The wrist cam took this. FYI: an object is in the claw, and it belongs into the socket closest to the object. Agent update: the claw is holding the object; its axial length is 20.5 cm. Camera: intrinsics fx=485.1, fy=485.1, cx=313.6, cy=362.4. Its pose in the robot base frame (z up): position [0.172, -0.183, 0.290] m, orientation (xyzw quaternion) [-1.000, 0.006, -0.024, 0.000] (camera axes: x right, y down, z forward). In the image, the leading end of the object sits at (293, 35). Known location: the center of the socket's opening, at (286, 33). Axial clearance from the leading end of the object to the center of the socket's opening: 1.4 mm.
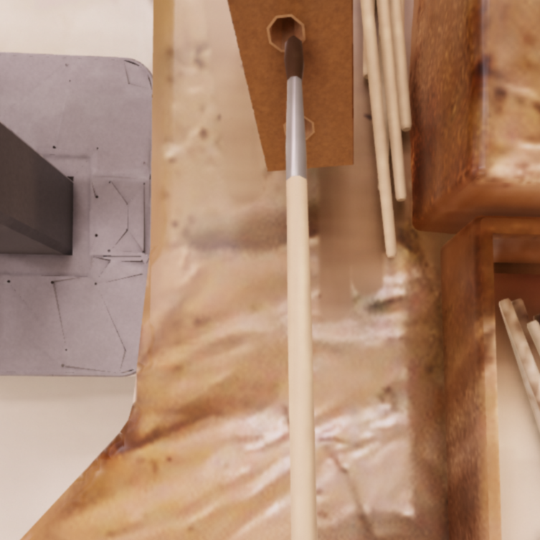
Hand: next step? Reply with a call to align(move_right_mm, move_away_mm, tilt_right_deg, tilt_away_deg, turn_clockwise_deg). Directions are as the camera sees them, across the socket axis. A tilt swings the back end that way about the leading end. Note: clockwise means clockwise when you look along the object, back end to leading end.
align(-2.3, 0.6, 0, -5, 0)
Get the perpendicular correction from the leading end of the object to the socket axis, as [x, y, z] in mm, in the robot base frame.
[-2.3, -0.2, -0.6]
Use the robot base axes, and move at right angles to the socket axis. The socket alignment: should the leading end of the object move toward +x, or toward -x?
-x
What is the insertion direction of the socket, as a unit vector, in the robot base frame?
[0.00, 0.94, -0.35]
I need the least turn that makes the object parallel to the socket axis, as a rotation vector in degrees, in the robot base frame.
[-5, 0, 0]
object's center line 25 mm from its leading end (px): (295, 100)
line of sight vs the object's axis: 40 degrees
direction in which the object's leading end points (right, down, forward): [-0.03, -0.96, 0.27]
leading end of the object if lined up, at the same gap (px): (286, 36)
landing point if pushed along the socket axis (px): (293, 31)
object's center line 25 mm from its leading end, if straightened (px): (294, 94)
